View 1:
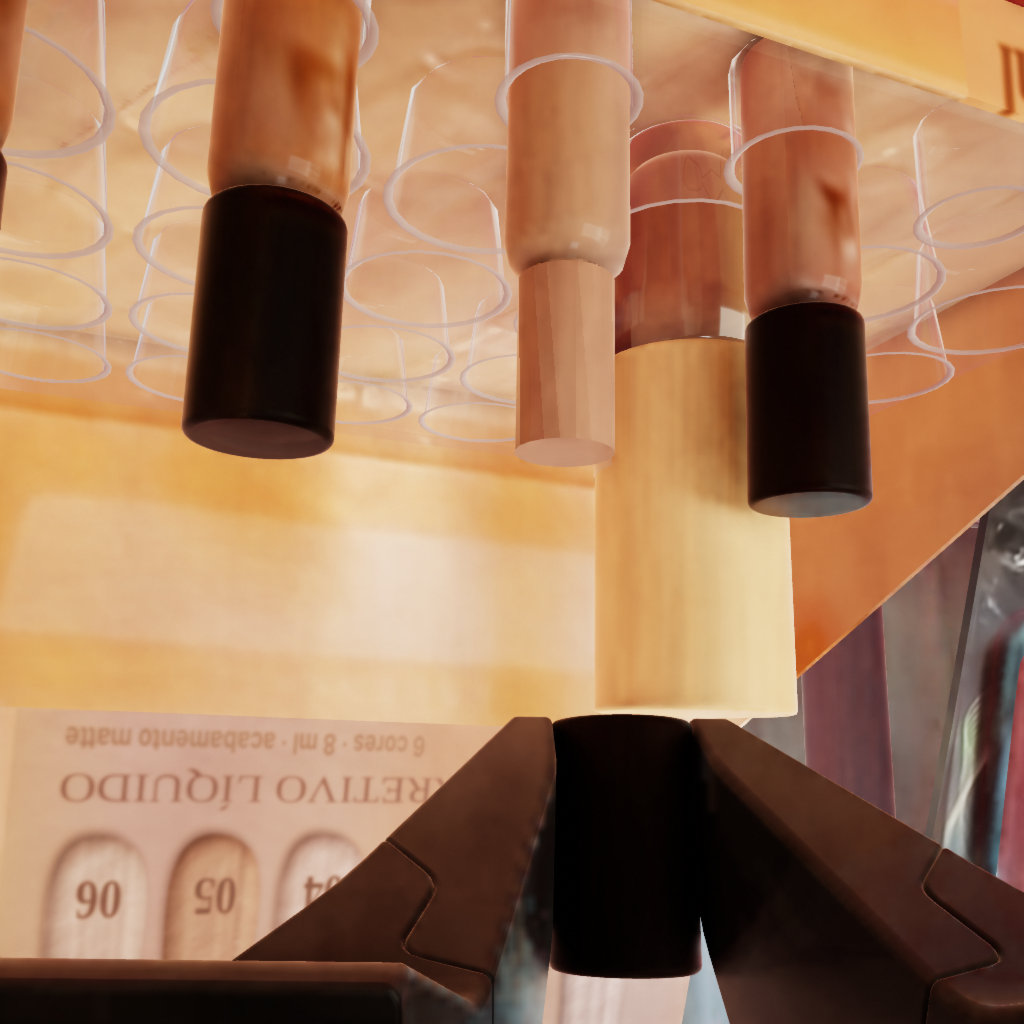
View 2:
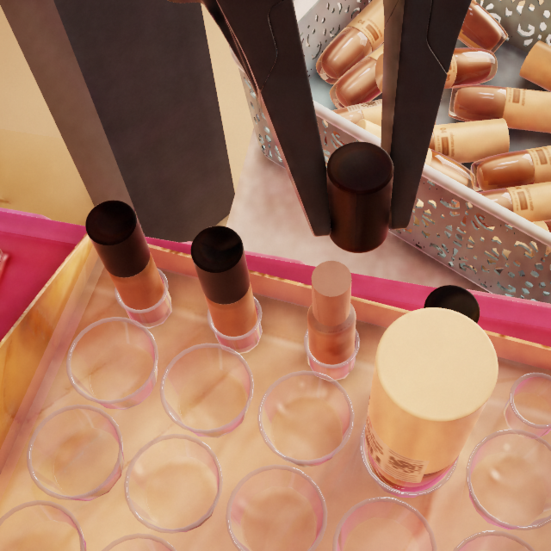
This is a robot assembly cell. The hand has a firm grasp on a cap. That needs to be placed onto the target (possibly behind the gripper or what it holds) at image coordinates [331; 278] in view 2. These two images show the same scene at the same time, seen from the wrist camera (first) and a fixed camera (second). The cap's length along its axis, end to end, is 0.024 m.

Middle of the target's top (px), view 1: (564, 453)
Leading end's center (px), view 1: (620, 722)
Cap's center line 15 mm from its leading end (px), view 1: (624, 875)
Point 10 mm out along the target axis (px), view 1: (563, 542)
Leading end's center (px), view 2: (357, 228)
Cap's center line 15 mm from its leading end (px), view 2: (359, 191)
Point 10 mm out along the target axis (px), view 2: (331, 261)
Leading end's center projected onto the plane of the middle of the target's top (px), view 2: (354, 280)
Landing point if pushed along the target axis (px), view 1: (619, 457)
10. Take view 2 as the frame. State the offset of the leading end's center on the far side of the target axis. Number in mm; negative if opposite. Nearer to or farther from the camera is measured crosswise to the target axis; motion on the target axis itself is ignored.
-0.4
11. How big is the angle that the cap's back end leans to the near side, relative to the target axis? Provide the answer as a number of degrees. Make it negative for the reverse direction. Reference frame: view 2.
-5
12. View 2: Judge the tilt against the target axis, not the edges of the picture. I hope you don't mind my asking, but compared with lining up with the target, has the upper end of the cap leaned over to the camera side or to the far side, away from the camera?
Far side
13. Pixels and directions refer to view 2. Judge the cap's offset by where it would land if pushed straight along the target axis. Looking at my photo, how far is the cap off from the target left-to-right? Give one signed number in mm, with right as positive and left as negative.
+6.3 mm
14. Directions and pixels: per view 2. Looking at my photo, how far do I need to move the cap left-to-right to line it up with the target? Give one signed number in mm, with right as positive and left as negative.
-6.3 mm
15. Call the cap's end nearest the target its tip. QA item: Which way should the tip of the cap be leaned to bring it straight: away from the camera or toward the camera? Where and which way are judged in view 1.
The tip should be leaned 5° toward the camera.
